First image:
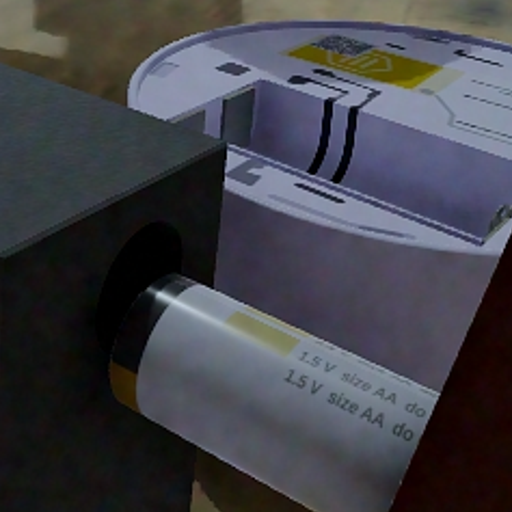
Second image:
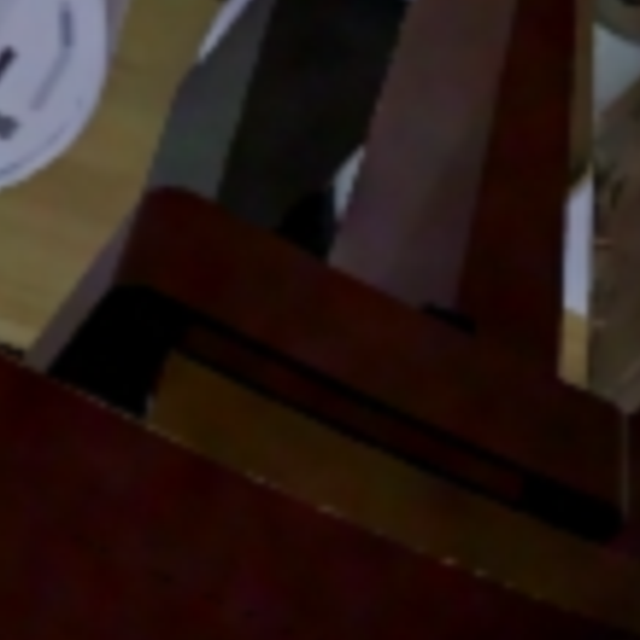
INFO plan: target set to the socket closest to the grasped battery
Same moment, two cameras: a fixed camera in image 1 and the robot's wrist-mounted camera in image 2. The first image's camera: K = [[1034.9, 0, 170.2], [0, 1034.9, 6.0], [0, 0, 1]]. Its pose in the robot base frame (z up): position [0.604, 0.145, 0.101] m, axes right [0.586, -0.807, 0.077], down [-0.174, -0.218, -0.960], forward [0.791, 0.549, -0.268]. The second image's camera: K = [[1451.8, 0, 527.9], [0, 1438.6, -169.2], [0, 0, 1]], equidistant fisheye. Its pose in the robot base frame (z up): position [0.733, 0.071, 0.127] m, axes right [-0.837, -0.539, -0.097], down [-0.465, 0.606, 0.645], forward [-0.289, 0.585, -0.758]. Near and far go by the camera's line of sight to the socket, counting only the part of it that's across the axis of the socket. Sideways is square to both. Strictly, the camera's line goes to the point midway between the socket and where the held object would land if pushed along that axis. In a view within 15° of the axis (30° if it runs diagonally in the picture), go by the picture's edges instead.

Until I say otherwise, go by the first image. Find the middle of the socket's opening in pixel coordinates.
[141, 289]

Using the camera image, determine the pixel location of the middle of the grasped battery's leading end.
[148, 336]

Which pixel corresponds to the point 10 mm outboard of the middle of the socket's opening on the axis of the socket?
[219, 325]

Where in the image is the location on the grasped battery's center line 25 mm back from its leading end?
[367, 447]

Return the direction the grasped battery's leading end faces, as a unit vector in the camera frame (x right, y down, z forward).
[-0.81, -0.24, 0.53]

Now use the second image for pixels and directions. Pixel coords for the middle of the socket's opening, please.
[340, 251]

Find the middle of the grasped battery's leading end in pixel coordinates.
[375, 224]

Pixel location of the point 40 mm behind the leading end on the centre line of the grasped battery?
[575, 33]

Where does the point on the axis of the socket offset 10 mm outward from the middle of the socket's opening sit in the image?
[382, 214]

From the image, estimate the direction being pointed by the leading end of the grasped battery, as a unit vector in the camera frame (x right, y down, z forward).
[-0.53, 0.63, 0.57]

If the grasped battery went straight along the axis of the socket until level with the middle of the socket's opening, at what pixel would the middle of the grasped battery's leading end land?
[363, 235]

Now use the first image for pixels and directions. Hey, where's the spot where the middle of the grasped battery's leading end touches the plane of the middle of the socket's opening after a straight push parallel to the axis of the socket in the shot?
[126, 325]

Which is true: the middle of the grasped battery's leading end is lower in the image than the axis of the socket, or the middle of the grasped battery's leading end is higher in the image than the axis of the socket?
lower
